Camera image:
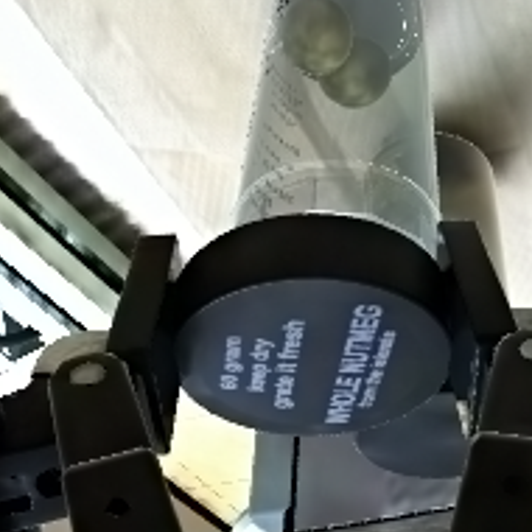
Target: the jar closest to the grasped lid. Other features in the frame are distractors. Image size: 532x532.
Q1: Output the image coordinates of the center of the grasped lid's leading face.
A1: (311, 307)
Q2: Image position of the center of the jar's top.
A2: (335, 285)
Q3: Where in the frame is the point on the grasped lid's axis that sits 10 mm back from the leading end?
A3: (312, 352)
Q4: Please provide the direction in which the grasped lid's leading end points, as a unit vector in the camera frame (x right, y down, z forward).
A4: [-0.03, -0.76, 0.65]
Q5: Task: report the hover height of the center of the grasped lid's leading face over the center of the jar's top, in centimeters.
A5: 1.6 cm
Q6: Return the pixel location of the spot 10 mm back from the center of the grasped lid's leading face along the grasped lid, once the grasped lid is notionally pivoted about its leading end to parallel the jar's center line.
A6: (308, 351)
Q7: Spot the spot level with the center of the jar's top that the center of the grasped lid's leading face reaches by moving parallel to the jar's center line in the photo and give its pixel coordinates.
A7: (315, 241)
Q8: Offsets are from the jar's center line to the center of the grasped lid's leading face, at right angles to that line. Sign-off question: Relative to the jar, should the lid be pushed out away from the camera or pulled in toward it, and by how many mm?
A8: Out away from the camera, 13 mm
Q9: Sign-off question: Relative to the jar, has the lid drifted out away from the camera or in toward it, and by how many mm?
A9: In toward the camera, 13 mm
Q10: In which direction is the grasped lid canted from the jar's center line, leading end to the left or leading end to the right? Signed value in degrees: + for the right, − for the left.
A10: -4
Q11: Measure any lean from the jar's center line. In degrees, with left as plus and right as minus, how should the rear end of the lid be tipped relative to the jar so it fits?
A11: +4°
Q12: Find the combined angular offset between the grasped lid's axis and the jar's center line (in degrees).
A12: 4°
